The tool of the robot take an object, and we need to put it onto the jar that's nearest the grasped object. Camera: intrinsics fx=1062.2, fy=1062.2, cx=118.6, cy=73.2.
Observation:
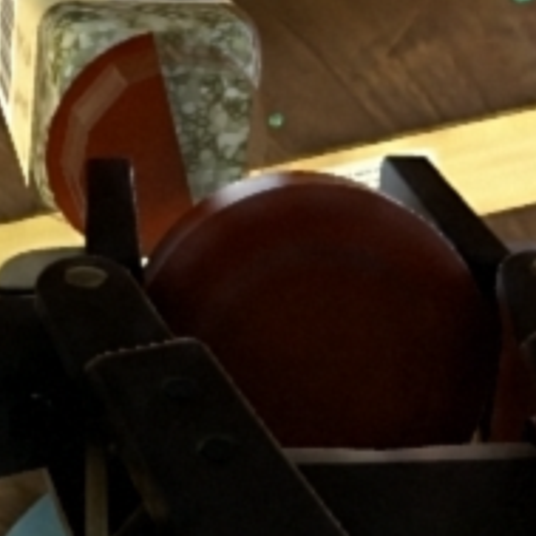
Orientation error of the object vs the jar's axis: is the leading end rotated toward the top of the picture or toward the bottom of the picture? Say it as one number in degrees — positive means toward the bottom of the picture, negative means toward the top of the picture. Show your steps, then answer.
Leading end at (293, 337)
10 mm back along its center line: (310, 362)
If it were straight, that would be at (324, 380)
The difference has a component of 17.9 px toward the top of the picture
At about 7.04 px/mm, that's 17.9 / 7.04 = 2.5 mm
Its tail end leans asin(2.5 / 10) = 14° that way, so its leading end points toward the bottom of the picture
=> +14
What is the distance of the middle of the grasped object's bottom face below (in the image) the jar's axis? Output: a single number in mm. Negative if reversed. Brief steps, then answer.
Leading end at (293, 337), jar at (184, 167)
Gap along the axis ≈ 43.4 mm
Pushed straight on, it lands at (197, 201)
Its miss has a component of 35.5 px toward the bottom of the picture
Scale that way ≈ 5.45 px/mm
Offset = 35.5 / 5.45 = 6.5 mm
=> +6.5
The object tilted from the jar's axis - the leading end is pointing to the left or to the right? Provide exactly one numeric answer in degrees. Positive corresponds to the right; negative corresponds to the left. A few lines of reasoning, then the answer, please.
Leading end at (293, 337)
10 mm back along its center line: (310, 362)
If it were straight, that would be at (324, 380)
The difference has a component of 13.7 px to the left
At about 7.67 px/mm, that's 13.7 / 7.67 = 1.8 mm
Its tail end leans asin(1.8 / 10) = 10° that way, so its leading end points to the right
=> +10
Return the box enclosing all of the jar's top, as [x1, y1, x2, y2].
[72, 58, 292, 269]
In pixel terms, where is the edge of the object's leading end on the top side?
(293, 168)
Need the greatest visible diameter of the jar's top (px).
229
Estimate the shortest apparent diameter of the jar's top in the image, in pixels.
201
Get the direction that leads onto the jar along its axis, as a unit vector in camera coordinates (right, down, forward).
[-0.22, -0.30, 0.93]
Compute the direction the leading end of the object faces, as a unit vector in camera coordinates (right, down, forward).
[-0.04, -0.06, 1.00]
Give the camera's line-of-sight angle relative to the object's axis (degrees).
21
